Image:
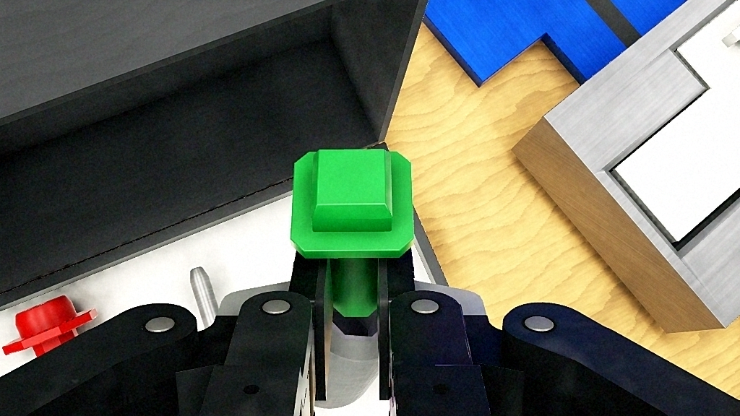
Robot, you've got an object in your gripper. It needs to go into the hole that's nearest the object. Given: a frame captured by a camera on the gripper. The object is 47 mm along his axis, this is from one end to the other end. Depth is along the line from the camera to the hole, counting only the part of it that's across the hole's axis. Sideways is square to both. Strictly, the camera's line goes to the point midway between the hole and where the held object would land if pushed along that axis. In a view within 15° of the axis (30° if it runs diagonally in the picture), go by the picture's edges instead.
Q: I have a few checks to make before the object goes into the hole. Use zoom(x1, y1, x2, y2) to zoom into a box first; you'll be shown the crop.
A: zoom(270, 190, 490, 410)
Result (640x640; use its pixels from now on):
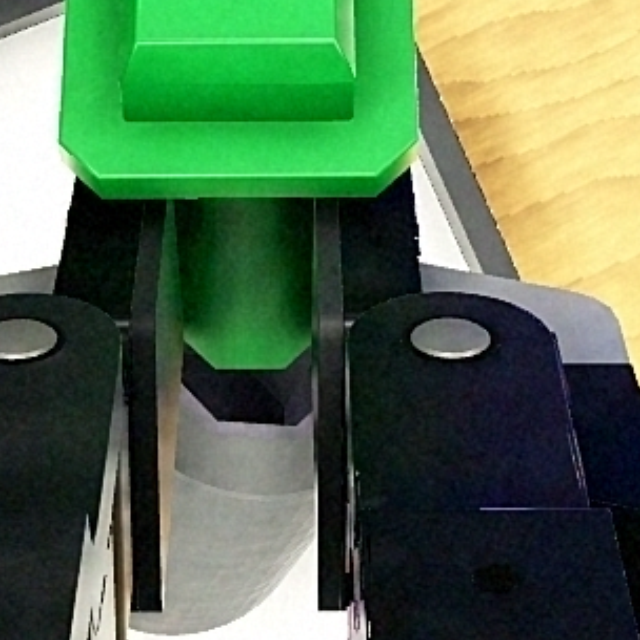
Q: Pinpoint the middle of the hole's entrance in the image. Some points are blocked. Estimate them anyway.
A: (257, 332)
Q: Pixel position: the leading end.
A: (250, 296)
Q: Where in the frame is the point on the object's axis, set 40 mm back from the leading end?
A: (238, 17)
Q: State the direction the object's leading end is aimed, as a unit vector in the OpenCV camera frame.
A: [0.01, 0.55, 0.84]
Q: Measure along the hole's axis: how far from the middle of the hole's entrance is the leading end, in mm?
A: 13 mm
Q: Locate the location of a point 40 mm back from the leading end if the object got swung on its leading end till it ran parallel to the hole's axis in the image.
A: (366, 76)
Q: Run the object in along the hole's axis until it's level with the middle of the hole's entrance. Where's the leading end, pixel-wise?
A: (220, 353)
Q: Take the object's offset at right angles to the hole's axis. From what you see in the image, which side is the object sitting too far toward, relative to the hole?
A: The left
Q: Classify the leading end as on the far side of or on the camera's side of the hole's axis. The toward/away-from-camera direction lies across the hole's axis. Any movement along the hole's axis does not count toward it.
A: camera's side
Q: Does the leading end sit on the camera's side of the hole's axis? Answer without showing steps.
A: yes
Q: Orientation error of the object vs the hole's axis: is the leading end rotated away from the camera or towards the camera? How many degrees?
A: 0°
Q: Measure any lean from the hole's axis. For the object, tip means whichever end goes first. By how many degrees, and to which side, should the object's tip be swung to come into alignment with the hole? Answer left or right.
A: 13 degrees, left
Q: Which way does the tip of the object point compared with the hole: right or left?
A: Right
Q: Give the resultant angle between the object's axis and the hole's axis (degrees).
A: 13°
